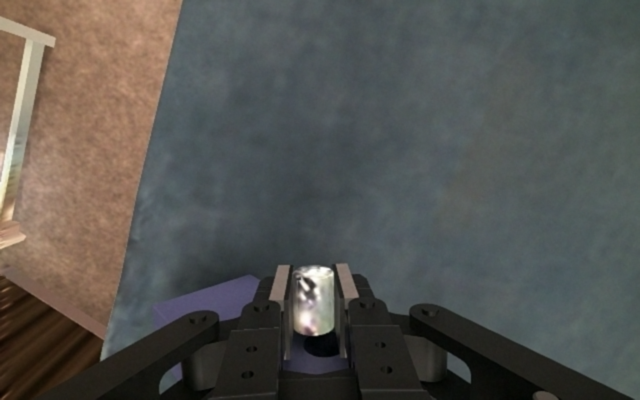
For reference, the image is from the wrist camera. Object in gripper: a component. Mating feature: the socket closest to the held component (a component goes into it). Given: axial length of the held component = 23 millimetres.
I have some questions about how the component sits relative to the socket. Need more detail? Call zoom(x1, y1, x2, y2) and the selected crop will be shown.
zoom(270, 240, 390, 360)
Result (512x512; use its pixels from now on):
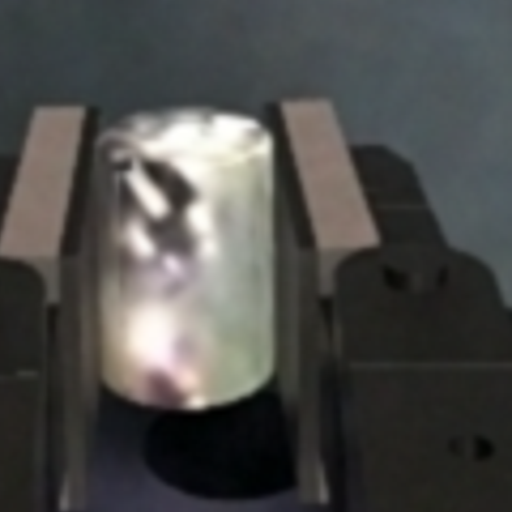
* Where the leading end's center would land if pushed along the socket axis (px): [189, 443]
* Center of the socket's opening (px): [236, 442]
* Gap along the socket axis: 8 mm
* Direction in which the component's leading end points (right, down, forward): [0.01, 0.99, 0.13]
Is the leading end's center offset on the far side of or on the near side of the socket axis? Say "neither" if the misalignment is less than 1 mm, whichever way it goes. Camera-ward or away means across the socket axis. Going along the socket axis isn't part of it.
neither
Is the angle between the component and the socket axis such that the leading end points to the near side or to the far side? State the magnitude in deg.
Near side, 3.9°
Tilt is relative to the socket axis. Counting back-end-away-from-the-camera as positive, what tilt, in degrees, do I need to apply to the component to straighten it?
-3.9 degrees
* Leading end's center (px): [188, 365]
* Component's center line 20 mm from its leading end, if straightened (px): [185, 170]
